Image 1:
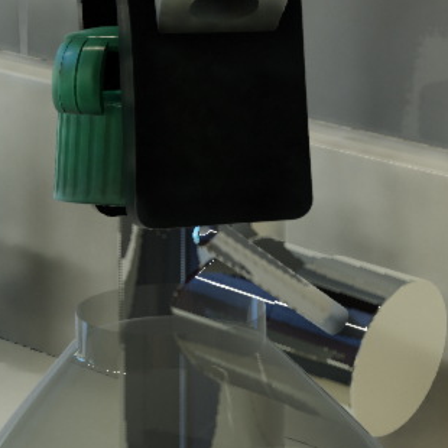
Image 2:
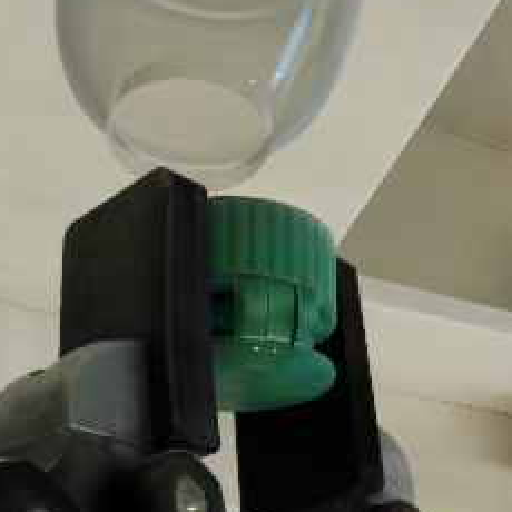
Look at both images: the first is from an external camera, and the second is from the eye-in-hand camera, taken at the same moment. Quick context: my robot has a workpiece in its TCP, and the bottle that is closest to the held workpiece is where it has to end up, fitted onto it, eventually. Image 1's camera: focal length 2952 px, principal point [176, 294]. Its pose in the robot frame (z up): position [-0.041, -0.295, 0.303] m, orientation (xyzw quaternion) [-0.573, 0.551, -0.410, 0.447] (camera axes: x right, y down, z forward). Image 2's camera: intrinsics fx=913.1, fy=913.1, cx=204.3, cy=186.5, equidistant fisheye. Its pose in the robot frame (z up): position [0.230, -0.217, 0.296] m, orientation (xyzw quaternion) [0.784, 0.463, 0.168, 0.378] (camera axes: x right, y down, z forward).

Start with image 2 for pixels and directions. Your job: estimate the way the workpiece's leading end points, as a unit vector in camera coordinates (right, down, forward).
[0.02, -0.87, 0.50]
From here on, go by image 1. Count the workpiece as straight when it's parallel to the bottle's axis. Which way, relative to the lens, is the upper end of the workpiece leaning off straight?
Away from the lens
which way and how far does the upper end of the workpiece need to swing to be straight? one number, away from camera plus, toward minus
-11°
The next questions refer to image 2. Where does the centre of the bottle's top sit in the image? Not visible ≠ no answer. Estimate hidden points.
[190, 118]
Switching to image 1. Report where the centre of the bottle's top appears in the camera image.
[171, 341]
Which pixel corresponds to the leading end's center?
[172, 204]
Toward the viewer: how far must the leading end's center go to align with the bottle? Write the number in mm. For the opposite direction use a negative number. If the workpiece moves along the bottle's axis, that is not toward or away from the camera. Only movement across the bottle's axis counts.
13.0
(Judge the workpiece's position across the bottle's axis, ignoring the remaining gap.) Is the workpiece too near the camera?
No
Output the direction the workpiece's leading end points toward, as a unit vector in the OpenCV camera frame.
[-0.04, 1.00, 0.07]
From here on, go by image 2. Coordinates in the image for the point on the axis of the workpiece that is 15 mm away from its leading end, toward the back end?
[229, 344]
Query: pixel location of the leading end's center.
[230, 246]
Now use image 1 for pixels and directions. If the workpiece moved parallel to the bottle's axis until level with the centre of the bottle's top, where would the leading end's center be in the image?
[174, 313]
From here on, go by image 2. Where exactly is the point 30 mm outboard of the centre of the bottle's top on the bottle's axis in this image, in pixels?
[166, 289]
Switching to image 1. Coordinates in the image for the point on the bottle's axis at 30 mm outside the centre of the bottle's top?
[165, 100]
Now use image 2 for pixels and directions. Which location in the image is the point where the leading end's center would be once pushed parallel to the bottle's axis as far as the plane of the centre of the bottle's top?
[236, 172]
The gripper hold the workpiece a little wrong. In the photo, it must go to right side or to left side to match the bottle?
Left side
